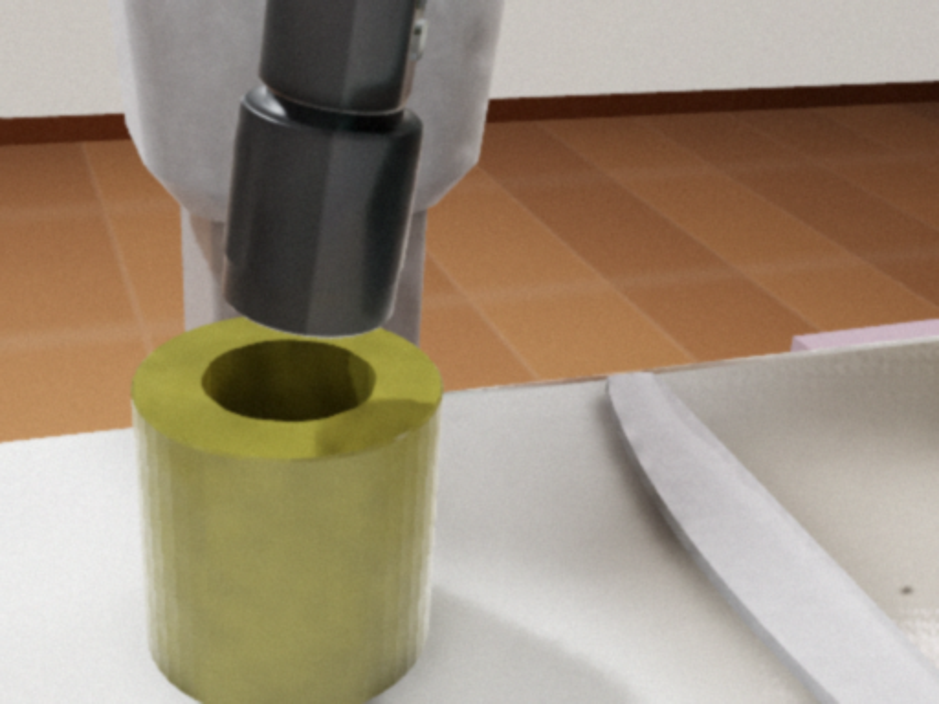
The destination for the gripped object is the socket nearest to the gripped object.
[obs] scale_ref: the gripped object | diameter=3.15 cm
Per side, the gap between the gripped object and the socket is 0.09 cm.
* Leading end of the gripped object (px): [307, 301]
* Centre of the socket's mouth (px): [290, 378]
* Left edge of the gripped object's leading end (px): [221, 291]
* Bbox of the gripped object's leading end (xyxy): [221, 267, 392, 339]
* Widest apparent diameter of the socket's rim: 175 px
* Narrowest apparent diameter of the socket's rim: 82 px
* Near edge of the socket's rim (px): [289, 422]
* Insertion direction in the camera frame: [-0.07, 0.89, 0.45]
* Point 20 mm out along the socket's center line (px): [290, 282]
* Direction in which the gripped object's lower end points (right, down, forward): [-0.18, 0.89, 0.42]
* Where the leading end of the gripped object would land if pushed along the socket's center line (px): [307, 402]

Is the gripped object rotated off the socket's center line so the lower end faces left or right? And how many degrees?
Left, 7°

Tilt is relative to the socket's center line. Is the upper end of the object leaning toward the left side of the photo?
No

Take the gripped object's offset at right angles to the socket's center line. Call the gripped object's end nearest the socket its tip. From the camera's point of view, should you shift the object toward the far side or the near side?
The far side

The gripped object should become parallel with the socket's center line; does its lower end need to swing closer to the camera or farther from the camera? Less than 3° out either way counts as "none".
none

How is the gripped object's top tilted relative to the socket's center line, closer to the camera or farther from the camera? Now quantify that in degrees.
Farther, 1°
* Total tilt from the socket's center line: 7°
